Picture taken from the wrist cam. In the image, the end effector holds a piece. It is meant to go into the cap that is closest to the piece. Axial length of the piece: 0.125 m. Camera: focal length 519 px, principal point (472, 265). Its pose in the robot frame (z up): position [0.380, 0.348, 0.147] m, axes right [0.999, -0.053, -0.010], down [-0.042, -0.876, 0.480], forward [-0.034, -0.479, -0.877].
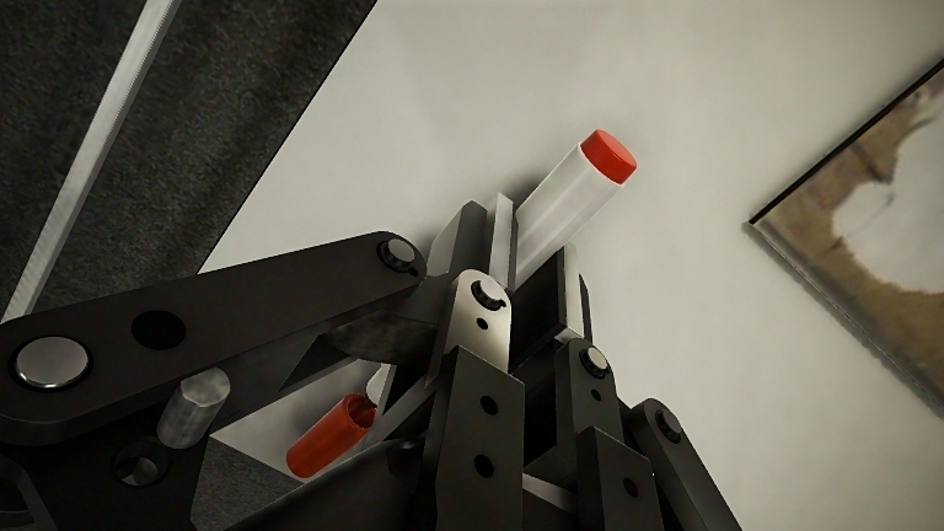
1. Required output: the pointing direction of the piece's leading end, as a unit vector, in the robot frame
[-0.62, -0.77, -0.15]
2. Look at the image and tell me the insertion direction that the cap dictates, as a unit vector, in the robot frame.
[-0.75, -0.66, 0.00]
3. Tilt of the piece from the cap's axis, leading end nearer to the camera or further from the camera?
Further
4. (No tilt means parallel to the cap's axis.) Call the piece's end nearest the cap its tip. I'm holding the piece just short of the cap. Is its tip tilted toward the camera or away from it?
Away from the camera.
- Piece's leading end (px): (363, 409)
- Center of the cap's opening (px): (361, 412)
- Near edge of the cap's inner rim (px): (352, 419)
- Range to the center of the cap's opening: 19.9 cm
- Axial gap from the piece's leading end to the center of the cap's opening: 3 mm
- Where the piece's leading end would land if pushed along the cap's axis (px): (358, 413)
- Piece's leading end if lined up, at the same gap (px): (366, 408)
